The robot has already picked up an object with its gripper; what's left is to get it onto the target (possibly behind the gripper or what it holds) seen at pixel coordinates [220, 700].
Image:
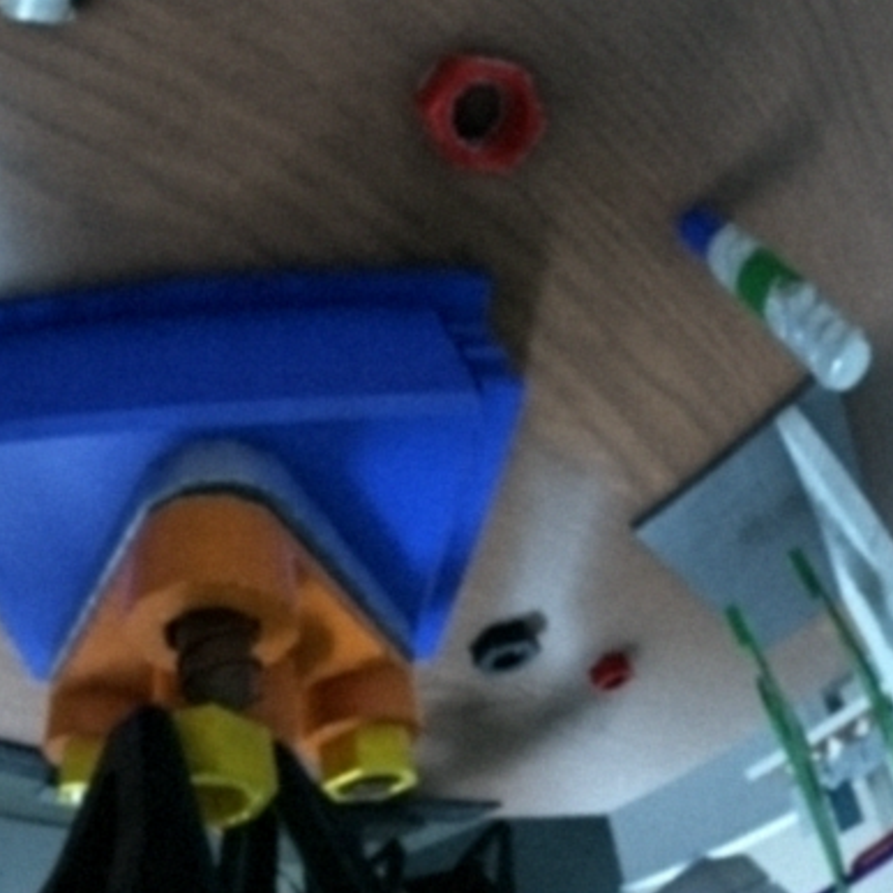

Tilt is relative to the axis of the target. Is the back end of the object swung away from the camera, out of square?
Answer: No

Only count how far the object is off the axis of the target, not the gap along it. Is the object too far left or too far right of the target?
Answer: left

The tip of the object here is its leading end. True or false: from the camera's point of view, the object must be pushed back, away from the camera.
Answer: False

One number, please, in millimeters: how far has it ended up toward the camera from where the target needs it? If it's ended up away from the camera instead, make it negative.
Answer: -6.1 mm

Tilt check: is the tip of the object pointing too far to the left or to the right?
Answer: left

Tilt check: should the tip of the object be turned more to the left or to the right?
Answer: right
